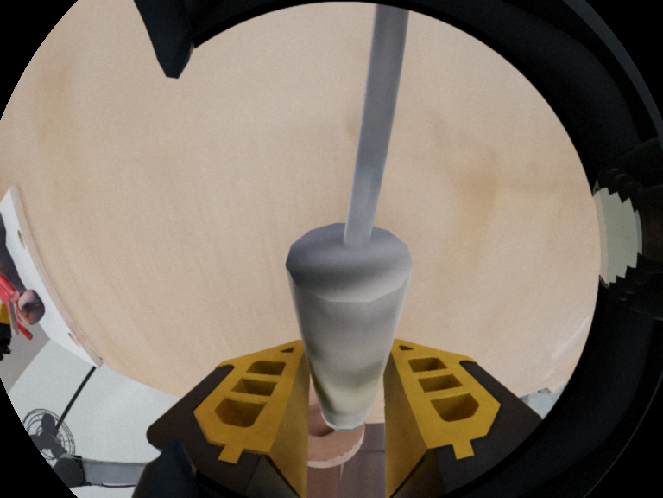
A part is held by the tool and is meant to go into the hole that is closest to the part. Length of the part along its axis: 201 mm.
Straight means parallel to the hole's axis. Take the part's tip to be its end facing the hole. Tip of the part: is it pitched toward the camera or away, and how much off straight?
Away, 10.1°
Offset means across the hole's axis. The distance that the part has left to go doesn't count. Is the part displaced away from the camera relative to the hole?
No
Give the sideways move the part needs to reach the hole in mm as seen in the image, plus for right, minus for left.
-17 mm
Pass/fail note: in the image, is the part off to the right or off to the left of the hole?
Off to the right
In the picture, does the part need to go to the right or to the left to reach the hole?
It needs to go to the left.
